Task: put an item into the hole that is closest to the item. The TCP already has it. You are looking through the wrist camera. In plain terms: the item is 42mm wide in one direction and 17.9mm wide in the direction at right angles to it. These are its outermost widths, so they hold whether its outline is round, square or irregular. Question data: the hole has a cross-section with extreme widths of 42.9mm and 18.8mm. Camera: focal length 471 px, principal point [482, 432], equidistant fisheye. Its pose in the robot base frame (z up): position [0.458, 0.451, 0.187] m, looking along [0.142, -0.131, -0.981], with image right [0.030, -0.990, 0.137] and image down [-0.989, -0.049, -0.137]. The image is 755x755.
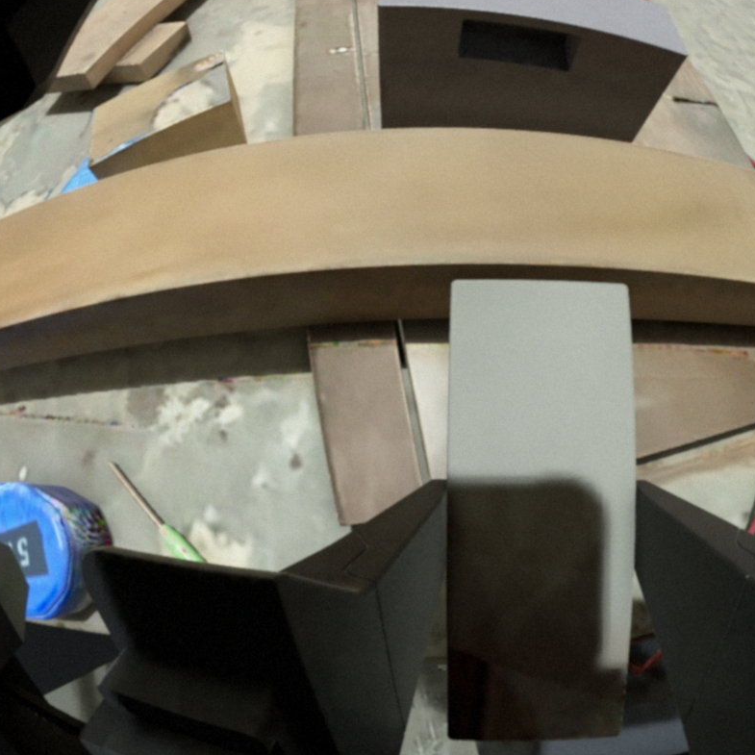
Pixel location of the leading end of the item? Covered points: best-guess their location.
[538, 293]
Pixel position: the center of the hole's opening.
[519, 45]
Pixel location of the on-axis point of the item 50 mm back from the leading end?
[539, 496]
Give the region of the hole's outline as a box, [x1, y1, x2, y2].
[457, 18, 583, 72]
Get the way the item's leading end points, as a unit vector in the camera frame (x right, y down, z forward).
[0.01, -1.00, 0.09]
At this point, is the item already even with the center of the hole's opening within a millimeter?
no
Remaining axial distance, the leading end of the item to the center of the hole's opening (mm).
106 mm
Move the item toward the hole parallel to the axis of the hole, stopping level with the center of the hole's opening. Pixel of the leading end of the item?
[519, 44]
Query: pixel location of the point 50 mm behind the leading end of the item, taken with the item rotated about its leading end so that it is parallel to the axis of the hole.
[543, 496]
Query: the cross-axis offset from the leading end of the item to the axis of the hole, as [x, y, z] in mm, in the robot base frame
[0.0, 0.2, -0.6]
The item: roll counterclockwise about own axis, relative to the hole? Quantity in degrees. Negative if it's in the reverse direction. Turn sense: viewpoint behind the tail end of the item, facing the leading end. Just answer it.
10
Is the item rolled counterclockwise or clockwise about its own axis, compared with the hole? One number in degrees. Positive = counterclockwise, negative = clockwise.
10
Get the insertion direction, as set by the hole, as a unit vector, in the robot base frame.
[1.00, 0.04, 0.00]
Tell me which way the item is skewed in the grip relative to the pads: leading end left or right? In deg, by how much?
0°
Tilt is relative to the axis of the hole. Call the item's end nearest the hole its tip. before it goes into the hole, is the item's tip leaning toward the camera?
yes
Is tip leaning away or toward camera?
toward
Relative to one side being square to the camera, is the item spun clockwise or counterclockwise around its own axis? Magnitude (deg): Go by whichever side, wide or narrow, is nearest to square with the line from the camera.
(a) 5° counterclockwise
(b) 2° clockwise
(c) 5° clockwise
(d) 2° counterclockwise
c
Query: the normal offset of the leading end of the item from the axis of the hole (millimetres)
1 mm
